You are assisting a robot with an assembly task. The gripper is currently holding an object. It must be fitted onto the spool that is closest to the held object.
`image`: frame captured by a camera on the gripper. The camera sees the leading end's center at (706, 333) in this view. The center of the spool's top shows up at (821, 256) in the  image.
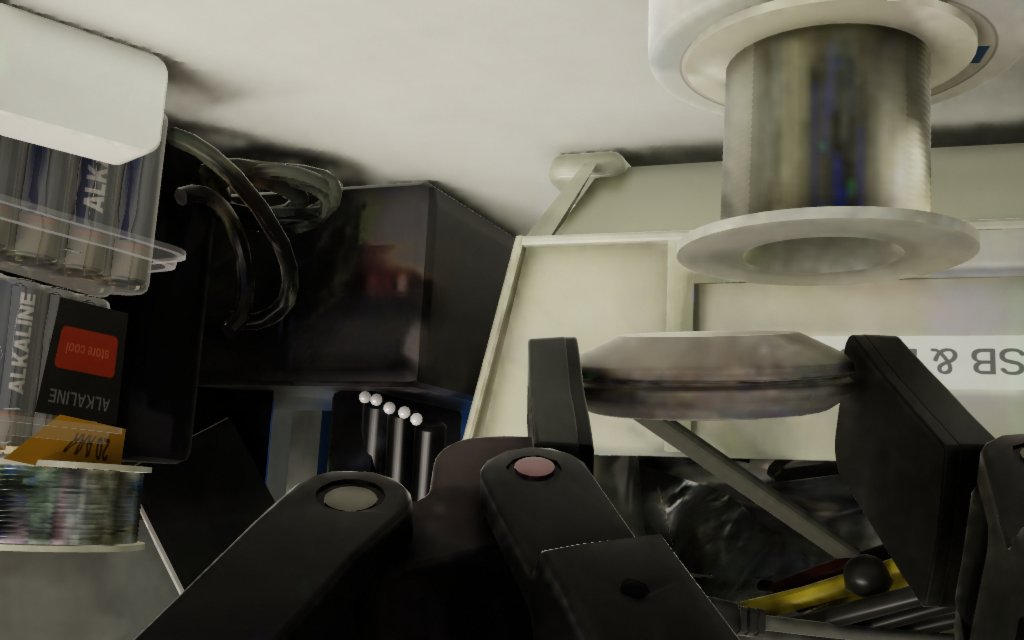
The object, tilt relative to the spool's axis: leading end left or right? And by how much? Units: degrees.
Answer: Left, 2 deg
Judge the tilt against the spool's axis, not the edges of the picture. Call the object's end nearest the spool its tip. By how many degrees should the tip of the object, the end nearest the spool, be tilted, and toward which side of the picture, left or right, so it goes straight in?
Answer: 2° to the right
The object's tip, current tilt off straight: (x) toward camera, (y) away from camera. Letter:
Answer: x
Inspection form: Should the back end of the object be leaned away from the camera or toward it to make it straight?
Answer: The back end should be leaned 11° toward the camera.
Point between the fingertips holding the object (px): (709, 395)
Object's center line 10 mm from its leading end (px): (708, 400)
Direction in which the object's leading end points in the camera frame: [-0.02, -1.00, -0.02]
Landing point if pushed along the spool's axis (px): (708, 254)
